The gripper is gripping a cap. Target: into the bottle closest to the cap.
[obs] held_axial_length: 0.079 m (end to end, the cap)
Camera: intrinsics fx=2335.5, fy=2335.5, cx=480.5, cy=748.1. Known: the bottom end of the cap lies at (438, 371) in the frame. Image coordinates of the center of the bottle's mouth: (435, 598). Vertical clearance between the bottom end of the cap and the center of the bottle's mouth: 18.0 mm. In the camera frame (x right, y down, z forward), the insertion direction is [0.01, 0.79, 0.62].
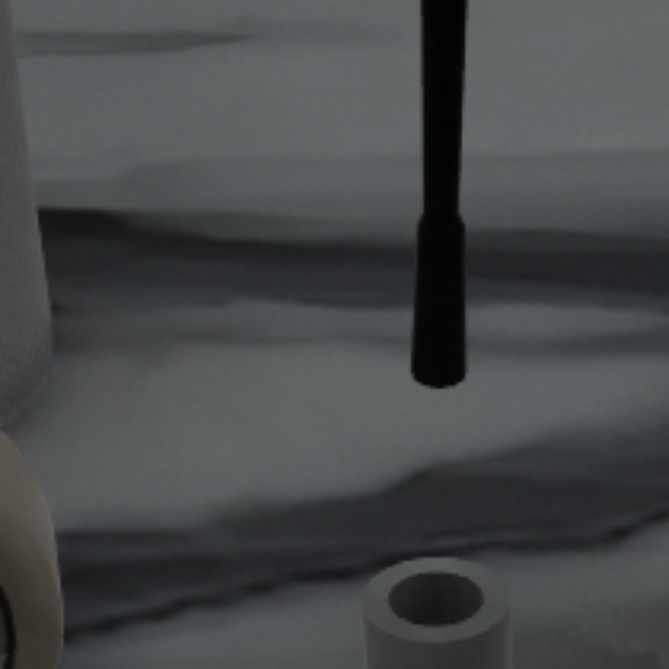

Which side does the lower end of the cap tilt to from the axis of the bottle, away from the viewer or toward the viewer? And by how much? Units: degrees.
Away, 7°
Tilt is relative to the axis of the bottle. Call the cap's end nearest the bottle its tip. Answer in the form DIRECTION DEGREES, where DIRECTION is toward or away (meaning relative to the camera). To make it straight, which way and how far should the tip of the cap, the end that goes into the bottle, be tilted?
toward 7
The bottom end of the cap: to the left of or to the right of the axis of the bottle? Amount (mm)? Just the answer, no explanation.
Right, 0.6 mm
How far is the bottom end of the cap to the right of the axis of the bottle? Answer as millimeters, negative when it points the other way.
+0.6
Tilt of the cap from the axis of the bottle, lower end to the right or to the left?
Left
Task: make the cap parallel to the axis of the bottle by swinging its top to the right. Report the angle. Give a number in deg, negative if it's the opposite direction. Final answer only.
-2
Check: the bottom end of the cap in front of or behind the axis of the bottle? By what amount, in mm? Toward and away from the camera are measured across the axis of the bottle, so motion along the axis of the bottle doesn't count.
Behind, 2.0 mm
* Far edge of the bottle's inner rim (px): (435, 571)
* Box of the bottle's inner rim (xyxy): [387, 571, 483, 626]
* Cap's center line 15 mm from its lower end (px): (441, 184)
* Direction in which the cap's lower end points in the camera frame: [-0.02, 0.71, 0.71]
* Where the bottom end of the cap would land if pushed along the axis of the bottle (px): (443, 583)
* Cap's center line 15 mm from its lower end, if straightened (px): (434, 172)
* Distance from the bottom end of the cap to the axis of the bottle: 2.1 mm
